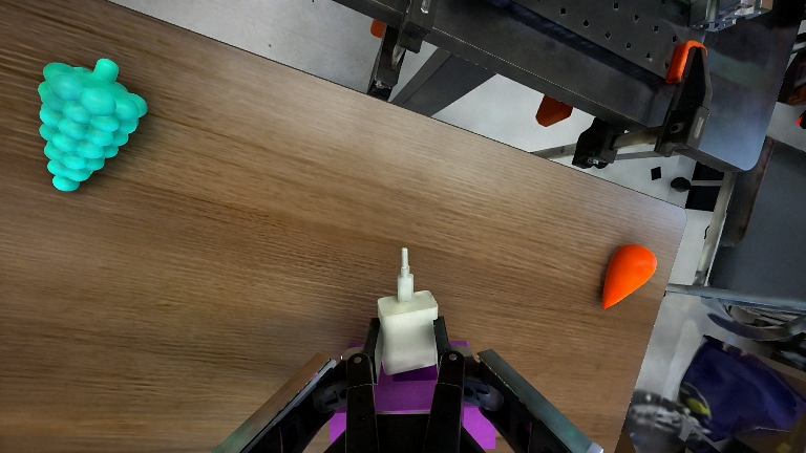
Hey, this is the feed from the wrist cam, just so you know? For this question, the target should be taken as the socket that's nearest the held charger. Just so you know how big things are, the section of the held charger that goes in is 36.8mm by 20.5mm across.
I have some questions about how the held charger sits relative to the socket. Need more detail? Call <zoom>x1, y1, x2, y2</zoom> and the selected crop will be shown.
<zoom>290, 190, 540, 440</zoom>
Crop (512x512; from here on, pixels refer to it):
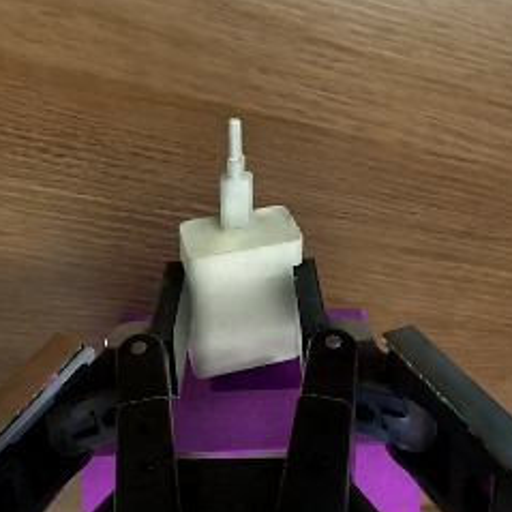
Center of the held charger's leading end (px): (242, 365)
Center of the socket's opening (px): (262, 370)
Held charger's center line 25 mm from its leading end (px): (241, 309)
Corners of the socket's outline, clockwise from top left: (208, 353), (311, 350), (320, 387), (207, 392)
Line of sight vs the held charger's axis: 43 deg
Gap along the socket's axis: 3 mm
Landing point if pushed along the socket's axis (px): (242, 373)
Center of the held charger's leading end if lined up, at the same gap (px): (262, 362)
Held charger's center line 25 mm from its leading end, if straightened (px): (240, 299)
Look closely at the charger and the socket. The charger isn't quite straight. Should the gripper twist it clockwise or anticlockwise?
clockwise
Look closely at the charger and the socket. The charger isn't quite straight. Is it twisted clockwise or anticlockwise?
anticlockwise
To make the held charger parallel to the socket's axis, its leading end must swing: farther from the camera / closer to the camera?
Closer
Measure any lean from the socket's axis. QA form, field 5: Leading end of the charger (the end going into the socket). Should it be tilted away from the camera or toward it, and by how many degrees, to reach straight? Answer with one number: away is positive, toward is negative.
-13°
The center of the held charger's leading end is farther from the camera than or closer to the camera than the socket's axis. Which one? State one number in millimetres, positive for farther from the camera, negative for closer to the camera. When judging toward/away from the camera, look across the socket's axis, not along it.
-2
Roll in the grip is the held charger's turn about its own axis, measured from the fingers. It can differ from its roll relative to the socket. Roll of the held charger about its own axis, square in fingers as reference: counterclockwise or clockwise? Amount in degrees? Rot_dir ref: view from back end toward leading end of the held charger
15 deg counterclockwise
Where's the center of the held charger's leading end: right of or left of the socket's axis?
Left
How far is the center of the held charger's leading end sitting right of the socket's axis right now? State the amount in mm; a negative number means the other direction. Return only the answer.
-7
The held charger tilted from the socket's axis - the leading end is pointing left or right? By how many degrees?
0 deg
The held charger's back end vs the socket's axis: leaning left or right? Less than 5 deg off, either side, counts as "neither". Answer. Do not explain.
neither
